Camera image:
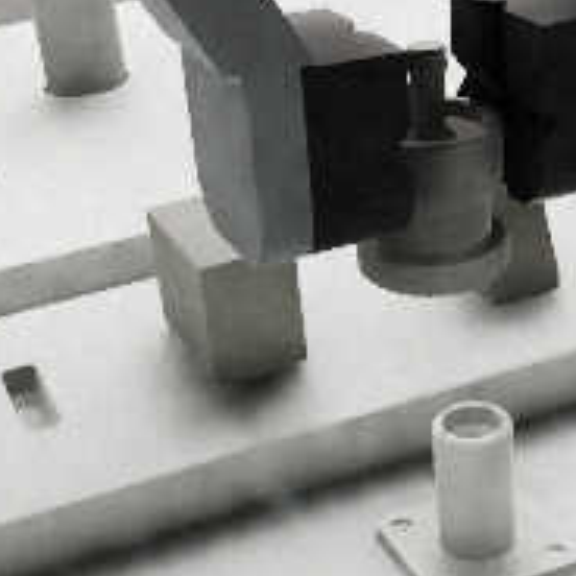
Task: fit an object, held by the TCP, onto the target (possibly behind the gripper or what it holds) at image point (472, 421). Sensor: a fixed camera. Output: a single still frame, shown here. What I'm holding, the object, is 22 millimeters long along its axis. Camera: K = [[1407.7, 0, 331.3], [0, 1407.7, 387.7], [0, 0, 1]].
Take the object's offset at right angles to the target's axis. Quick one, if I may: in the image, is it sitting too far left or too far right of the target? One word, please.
left

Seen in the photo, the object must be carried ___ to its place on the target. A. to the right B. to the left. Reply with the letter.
A

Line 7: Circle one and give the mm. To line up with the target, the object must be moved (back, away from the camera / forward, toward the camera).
Forward, toward the camera, 1.3 mm

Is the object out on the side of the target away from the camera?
Yes

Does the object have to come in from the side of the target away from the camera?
Yes
